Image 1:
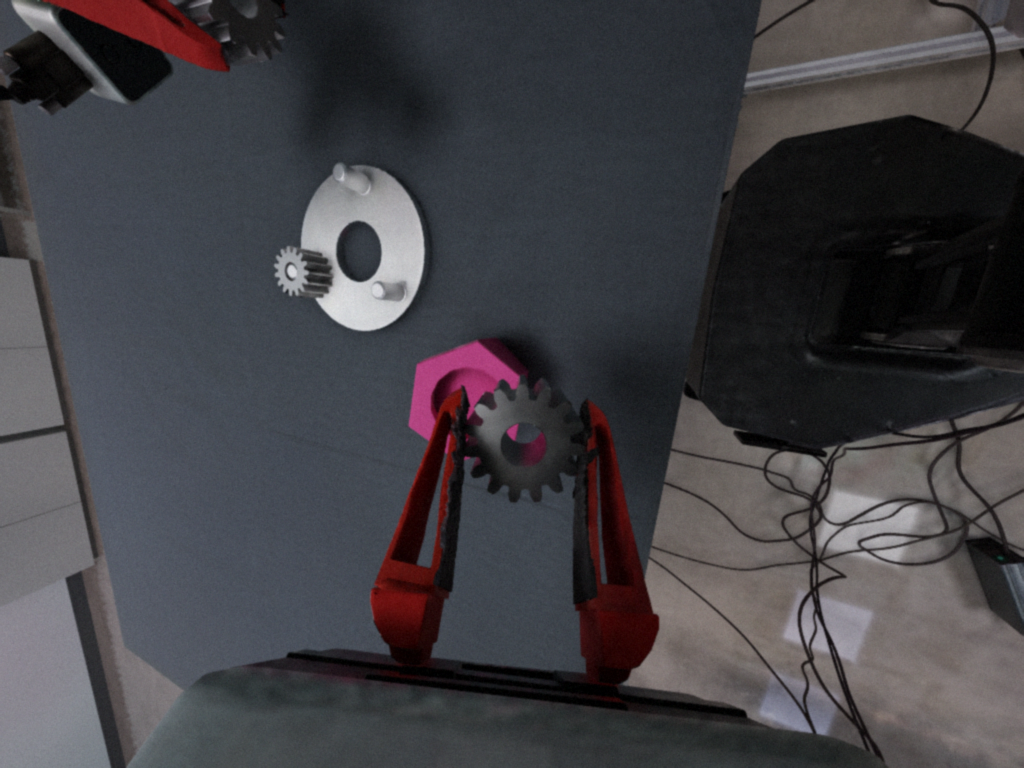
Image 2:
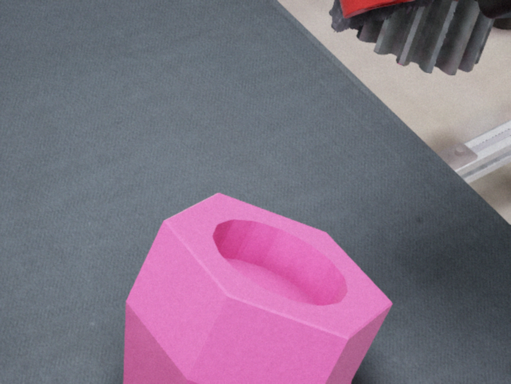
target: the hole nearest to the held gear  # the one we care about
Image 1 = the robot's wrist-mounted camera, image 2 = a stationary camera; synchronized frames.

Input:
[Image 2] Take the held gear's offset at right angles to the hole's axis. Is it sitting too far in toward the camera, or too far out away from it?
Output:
Too far out away from it
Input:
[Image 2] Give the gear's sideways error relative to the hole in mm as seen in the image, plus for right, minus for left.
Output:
+6.2 mm
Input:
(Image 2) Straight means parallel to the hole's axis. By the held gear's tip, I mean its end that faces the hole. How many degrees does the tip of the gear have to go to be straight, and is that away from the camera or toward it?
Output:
6°, toward the camera
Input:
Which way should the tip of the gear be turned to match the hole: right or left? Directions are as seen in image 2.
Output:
Left
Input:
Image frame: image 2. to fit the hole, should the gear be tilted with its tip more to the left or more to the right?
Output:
left
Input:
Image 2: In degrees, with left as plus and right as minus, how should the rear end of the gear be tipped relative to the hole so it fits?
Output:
-6°
